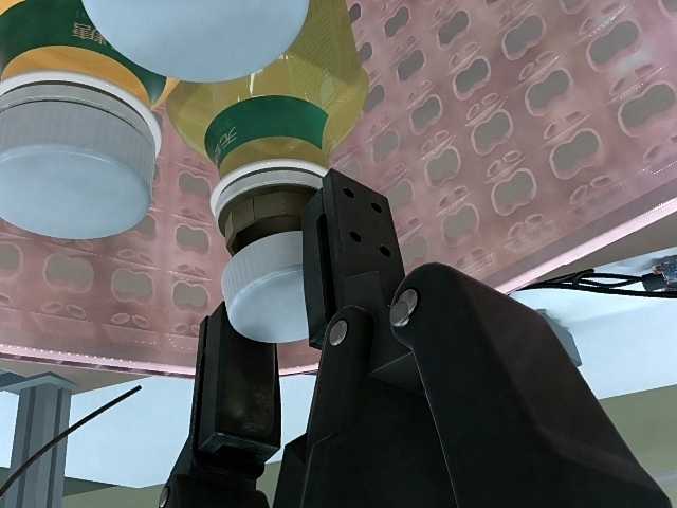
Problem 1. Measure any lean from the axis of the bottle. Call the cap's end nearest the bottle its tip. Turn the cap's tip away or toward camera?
toward
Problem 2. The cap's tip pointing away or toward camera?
away
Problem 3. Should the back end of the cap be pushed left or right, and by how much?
Left, 6.5°
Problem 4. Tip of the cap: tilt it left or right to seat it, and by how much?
Right by 6.5°
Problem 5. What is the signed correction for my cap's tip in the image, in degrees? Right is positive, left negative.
6.5°
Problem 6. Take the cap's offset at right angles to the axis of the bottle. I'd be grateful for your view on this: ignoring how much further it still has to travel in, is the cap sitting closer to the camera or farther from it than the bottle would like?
farther
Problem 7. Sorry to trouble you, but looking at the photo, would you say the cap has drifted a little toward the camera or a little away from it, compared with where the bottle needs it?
away
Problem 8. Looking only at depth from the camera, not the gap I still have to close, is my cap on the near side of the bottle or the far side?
It's on the far side.
